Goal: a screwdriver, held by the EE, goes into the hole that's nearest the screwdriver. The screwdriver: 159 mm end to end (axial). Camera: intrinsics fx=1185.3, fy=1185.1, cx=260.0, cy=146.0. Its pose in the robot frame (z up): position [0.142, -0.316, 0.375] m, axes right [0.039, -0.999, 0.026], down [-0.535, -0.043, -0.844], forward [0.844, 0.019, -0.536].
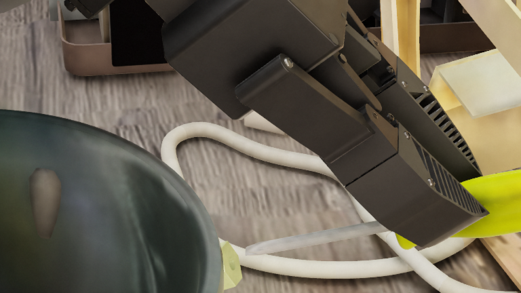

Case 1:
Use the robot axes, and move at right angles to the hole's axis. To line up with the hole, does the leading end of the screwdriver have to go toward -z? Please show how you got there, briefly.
Move toward the bottom of the picture ≈ 3.5 mm, along [-0.57, -0.33, -0.75]
Move away from the viewer ≈ 0.4 mm, along [0.82, -0.31, -0.48]
z: 3.5 × -0.75 + 0.4 × -0.48 = -2.8 mm
=> Yes
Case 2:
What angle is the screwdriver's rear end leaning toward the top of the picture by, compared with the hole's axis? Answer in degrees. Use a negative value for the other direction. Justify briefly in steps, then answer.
Leading end at (245, 251)
50 mm back along its center line: (351, 231)
If it were straight, that would be at (346, 220)
The difference has a component of 11.8 px toward the bottom of the picture
At about 2.26 px/mm, that's 11.8 / 2.26 = 5.2 mm
Its rear end leans asin(5.2 / 50) = 6° that way, so its leading end points toward the top of the picture
=> -6
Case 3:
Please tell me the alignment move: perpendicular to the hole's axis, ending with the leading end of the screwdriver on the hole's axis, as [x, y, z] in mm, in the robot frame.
[-1.6, -1.3, -2.8]
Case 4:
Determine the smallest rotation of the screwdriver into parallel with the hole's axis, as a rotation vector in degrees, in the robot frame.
[-8, 0, -1]
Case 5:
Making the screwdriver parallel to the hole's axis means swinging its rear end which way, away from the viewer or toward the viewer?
Toward
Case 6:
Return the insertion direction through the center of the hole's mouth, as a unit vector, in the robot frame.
[0.08, 0.89, -0.45]
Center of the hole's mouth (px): (231, 263)
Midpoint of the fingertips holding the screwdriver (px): (461, 210)
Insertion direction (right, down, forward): [-0.90, 0.30, 0.32]
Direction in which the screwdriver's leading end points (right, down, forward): [-0.95, 0.20, 0.25]
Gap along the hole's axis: 8.3 mm
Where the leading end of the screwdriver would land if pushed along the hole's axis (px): (229, 256)
